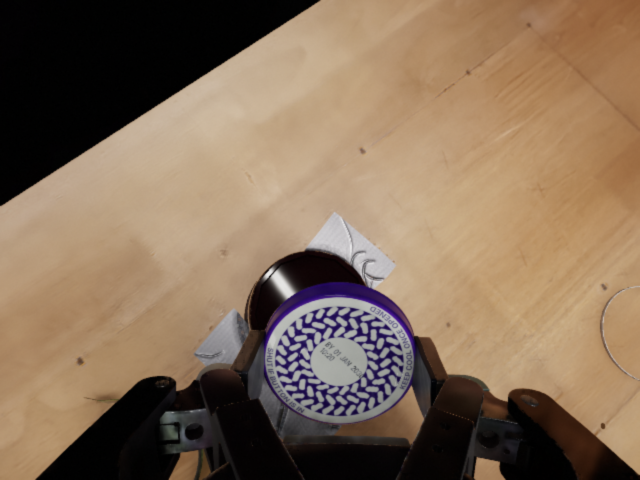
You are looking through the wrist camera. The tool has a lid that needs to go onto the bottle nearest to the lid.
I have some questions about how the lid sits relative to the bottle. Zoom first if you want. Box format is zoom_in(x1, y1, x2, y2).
zoom_in(150, 130, 500, 480)
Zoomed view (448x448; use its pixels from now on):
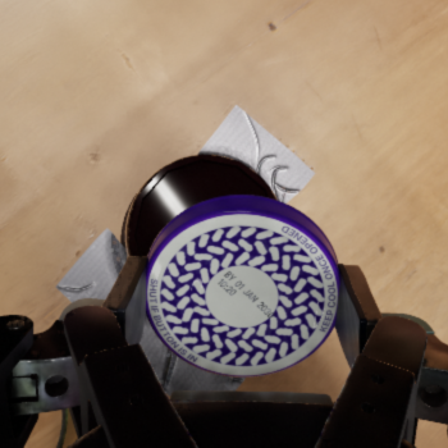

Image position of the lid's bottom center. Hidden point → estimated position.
[241, 282]

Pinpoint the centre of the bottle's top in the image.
[207, 230]

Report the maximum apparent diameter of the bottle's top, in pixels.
157

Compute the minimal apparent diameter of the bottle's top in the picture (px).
152

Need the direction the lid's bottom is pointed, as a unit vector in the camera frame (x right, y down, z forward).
[0.04, -0.33, 0.94]

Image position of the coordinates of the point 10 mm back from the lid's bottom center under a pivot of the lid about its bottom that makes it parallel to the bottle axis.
[244, 283]

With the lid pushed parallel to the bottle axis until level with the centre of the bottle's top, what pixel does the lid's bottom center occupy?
[236, 279]

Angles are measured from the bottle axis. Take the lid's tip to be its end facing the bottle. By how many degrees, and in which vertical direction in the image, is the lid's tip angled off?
32° up

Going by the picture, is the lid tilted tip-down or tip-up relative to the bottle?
tip-up

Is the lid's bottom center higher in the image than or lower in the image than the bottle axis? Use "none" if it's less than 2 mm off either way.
lower

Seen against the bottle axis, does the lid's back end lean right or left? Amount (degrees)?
5° left

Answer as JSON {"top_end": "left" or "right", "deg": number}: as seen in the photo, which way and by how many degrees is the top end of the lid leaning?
{"top_end": "left", "deg": 5}
